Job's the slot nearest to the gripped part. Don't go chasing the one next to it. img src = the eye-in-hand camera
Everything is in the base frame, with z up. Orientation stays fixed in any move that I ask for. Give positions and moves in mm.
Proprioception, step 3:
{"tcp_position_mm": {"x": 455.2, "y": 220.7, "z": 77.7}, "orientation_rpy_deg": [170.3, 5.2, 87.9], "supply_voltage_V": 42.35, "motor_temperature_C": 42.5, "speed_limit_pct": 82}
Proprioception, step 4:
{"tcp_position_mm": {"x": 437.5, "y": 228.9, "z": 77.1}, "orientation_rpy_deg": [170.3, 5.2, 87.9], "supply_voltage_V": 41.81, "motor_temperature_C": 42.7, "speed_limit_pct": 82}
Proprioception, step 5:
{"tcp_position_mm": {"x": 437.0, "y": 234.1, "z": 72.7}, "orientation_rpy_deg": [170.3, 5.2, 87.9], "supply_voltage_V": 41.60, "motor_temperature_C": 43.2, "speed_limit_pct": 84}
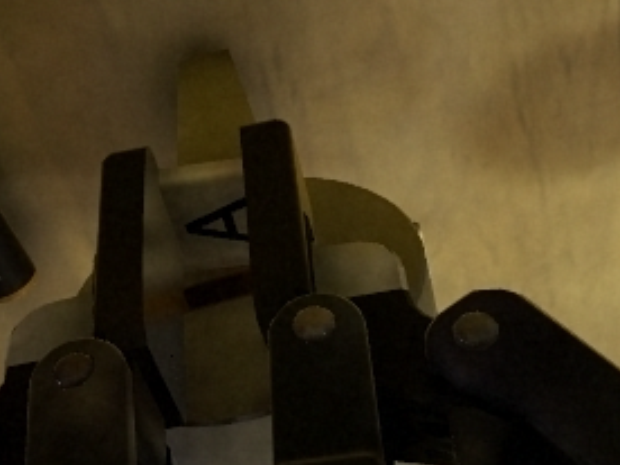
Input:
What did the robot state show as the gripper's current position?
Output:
{"x": 437.0, "y": 234.1, "z": 72.7}
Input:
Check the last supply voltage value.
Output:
41.60 V
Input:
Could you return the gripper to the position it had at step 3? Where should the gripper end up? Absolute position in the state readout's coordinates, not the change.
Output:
{"x": 455.2, "y": 220.7, "z": 77.7}
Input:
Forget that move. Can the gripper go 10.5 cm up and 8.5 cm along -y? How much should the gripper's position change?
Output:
{"x": 0.0, "y": -85.0, "z": 105.0}
